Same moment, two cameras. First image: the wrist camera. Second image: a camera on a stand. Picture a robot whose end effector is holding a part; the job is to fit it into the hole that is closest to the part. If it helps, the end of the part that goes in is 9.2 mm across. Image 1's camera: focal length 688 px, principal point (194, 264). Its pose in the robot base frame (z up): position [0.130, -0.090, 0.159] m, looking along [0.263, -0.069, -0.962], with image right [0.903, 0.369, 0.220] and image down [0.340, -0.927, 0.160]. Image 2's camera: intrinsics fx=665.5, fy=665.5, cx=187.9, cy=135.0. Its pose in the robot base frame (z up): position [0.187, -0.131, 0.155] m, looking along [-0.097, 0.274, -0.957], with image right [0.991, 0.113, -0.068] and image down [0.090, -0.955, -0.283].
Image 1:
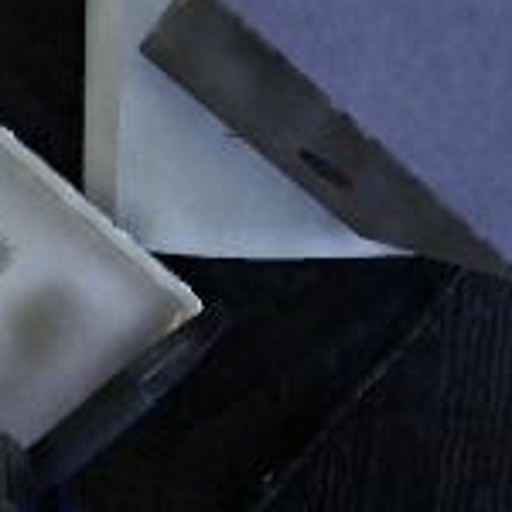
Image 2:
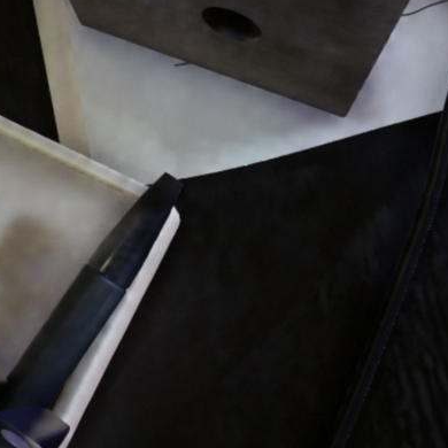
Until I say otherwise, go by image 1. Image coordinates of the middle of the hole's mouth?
(326, 171)

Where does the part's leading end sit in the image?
(226, 309)

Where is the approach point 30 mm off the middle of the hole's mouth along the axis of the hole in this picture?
(231, 299)

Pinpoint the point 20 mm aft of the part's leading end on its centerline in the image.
(146, 377)

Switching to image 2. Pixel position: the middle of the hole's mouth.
(231, 25)

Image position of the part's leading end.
(174, 177)

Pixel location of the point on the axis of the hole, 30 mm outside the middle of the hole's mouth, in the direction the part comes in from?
(172, 164)

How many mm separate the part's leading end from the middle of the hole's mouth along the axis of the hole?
32.0 mm

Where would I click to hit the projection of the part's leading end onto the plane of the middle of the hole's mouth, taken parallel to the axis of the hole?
(235, 29)

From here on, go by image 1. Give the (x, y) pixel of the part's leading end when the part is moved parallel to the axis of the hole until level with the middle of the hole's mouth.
(327, 173)

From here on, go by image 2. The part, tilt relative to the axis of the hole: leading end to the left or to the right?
right

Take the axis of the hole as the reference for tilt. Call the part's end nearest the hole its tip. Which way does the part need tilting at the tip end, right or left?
Left

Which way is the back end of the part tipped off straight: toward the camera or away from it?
The back end is tipped away from the camera.

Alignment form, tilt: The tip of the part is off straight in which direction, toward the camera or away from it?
The tip is off straight by 6° toward the camera.

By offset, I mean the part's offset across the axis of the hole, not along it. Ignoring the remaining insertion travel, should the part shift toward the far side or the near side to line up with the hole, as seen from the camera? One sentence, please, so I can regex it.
It should shift toward the near side.

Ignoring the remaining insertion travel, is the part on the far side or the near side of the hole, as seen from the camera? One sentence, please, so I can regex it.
It is on the far side.
